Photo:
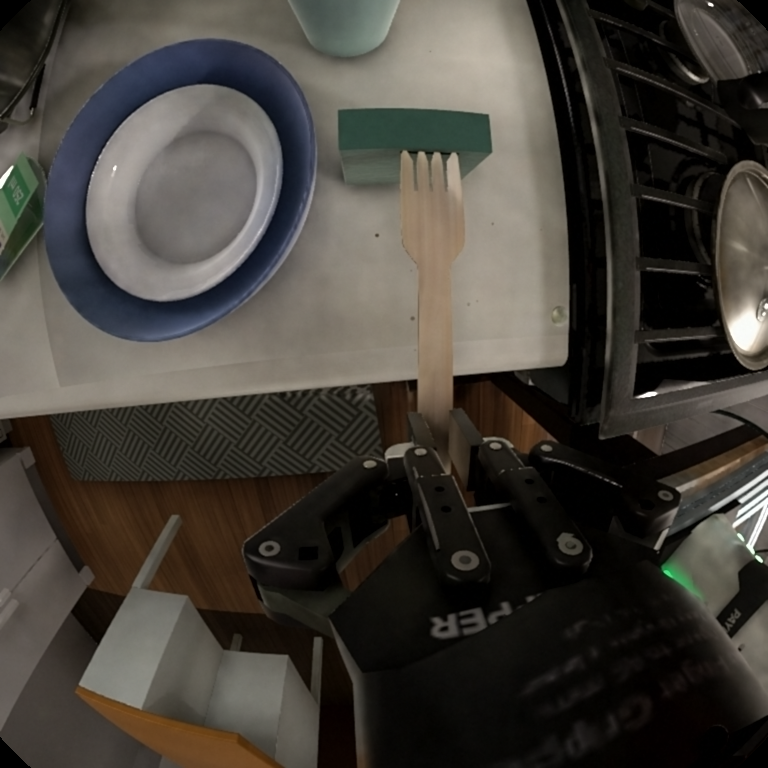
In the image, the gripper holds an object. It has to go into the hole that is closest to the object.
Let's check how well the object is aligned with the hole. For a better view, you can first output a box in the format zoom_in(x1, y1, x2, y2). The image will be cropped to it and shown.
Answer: zoom_in(270, 70, 580, 380)
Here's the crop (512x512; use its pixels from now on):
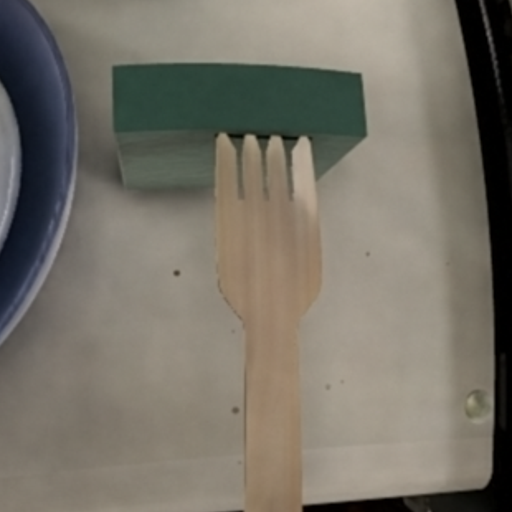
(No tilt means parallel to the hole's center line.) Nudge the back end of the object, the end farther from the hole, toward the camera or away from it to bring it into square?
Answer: Away from it
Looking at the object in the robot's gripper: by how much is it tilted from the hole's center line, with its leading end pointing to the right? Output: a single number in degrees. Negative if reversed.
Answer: 0
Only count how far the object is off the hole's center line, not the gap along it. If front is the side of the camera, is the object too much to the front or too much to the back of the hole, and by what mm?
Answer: Too much to the front, 7 mm.
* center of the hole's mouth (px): (263, 137)
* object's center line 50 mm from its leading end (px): (270, 309)
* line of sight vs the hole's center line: 71 deg
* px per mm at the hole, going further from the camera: 1.1
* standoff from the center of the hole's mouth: 2 mm
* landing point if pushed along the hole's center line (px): (262, 129)
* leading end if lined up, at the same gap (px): (263, 142)
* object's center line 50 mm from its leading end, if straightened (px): (270, 310)
